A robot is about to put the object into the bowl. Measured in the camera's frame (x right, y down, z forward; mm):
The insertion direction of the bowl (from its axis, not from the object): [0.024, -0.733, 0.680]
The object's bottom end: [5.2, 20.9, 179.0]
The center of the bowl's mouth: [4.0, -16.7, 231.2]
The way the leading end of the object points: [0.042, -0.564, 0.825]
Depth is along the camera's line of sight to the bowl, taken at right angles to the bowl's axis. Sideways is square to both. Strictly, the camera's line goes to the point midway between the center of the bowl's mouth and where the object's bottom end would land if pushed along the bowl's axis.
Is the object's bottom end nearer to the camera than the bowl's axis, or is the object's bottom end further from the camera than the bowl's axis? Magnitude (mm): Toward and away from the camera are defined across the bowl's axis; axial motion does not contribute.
Nearer, 13 mm
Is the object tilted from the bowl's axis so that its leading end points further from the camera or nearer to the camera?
Further
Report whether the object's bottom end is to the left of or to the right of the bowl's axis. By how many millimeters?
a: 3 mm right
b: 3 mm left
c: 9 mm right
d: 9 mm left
a
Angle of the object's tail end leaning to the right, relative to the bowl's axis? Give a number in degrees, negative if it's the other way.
-1
